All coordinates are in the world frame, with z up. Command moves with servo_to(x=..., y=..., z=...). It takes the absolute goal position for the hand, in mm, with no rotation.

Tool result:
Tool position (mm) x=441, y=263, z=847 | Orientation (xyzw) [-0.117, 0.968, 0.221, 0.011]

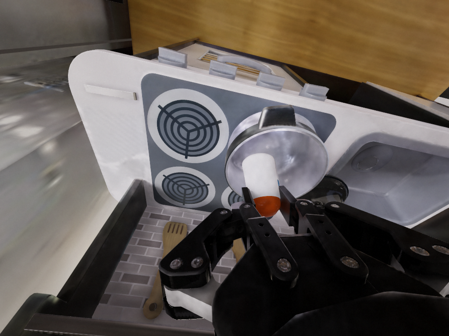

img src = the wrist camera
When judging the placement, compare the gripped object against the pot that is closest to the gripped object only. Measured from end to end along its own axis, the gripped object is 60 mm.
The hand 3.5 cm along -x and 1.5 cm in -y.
servo_to(x=406, y=248, z=847)

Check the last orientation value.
[-0.117, 0.968, 0.221, 0.011]
